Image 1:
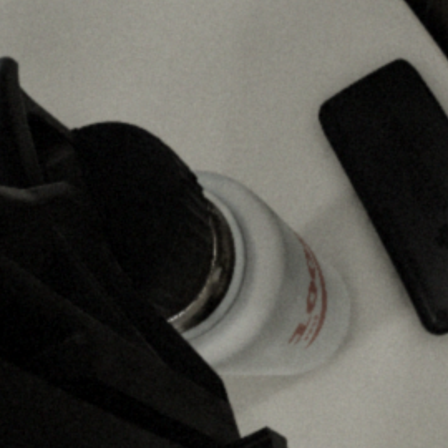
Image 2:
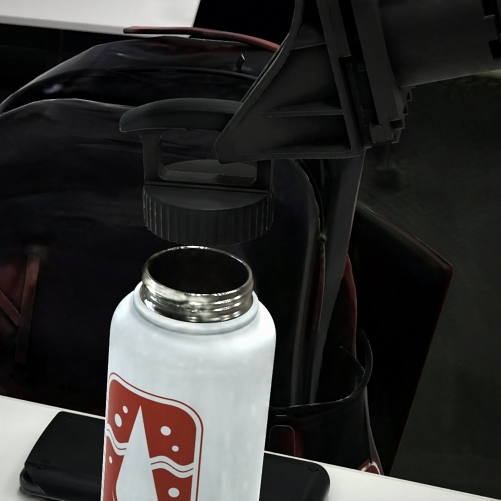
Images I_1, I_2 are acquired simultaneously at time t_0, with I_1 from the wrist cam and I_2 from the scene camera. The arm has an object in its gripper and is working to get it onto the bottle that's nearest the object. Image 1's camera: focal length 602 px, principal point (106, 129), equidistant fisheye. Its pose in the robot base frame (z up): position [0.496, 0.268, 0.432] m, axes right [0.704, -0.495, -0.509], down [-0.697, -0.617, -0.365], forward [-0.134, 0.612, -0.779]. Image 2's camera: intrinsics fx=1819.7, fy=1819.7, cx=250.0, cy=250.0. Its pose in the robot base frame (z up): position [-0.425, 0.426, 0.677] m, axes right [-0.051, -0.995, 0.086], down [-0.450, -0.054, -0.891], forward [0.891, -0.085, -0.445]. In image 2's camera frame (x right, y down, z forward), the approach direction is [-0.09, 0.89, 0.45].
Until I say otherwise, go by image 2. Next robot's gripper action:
Swing the object's back end 4 deg right, pivoting on its leading end. Shift the object 3 mm left and 3 mm towards the camera. Then slide it straight on.
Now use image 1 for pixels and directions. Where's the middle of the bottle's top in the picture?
(145, 253)
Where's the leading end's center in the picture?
(117, 238)
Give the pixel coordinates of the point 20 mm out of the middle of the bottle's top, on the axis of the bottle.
(120, 242)
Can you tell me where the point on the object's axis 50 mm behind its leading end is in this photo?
(26, 185)
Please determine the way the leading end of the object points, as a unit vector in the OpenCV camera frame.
[0.52, 0.43, 0.74]
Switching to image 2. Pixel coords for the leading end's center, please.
(208, 220)
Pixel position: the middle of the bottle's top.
(198, 269)
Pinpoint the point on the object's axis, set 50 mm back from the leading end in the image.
(208, 132)
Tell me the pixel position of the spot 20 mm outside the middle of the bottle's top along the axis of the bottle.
(201, 236)
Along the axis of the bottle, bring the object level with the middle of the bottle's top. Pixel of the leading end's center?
(204, 267)
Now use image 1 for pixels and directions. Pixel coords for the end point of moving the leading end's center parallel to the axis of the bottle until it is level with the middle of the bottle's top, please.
(155, 254)
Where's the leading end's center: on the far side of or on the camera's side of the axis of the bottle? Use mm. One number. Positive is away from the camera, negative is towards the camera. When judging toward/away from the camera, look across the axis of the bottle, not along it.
-4
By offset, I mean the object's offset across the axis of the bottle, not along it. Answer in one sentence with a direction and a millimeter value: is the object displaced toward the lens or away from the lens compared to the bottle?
It is displaced 4 mm toward the lens.
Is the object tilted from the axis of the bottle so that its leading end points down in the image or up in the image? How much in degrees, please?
Down, 4 deg
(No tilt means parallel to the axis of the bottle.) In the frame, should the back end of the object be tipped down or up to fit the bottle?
down
